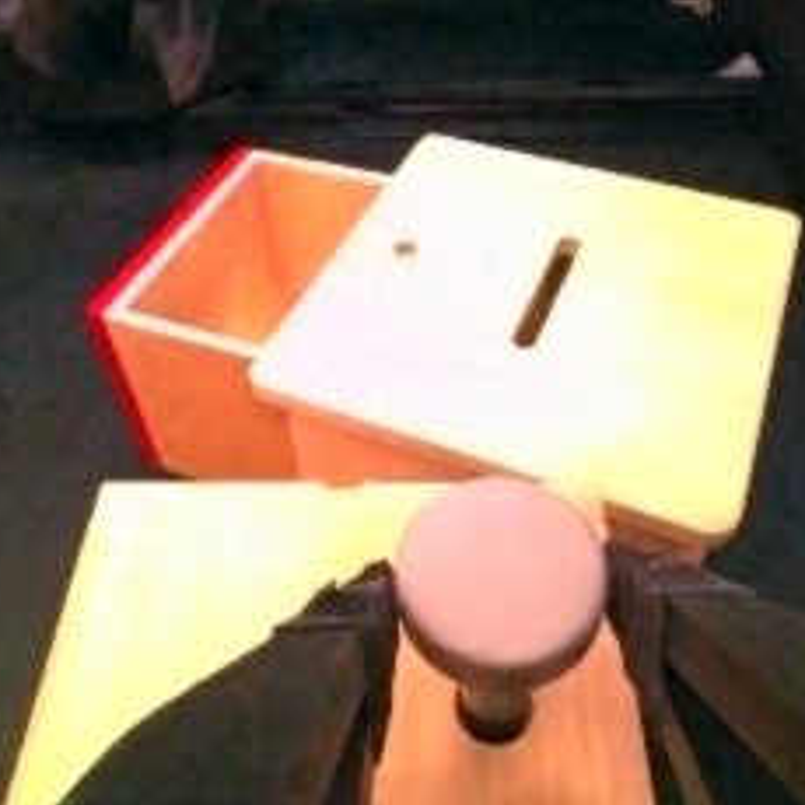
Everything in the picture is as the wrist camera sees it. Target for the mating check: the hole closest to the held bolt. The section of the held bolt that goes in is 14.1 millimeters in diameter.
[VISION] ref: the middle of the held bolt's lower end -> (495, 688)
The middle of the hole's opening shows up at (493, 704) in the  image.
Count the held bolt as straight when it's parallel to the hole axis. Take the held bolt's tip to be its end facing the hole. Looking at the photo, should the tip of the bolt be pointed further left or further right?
It should be pointed further left.
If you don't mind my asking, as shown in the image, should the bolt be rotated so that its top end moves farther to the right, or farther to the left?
Its top end should move 2° farther to the right.
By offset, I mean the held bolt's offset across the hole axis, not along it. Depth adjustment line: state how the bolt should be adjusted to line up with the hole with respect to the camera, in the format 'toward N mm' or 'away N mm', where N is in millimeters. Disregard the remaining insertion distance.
toward 2 mm
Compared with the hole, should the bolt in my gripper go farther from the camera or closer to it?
It should go closer to the camera.
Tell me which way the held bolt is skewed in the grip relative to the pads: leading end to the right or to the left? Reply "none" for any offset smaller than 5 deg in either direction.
none
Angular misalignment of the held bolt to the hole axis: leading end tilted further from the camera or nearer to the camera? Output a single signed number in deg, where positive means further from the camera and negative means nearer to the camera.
4
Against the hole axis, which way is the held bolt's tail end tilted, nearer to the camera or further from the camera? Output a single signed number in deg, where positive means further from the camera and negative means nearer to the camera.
-4
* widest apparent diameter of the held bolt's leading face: 68 px
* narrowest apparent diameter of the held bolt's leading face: 65 px
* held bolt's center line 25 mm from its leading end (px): (496, 640)
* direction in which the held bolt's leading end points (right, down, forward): [0.08, 0.62, 0.78]
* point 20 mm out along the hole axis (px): (500, 663)
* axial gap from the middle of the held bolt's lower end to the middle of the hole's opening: 3 mm
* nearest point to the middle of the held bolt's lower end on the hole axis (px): (494, 699)
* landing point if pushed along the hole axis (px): (494, 693)
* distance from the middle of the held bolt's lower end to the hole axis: 2 mm
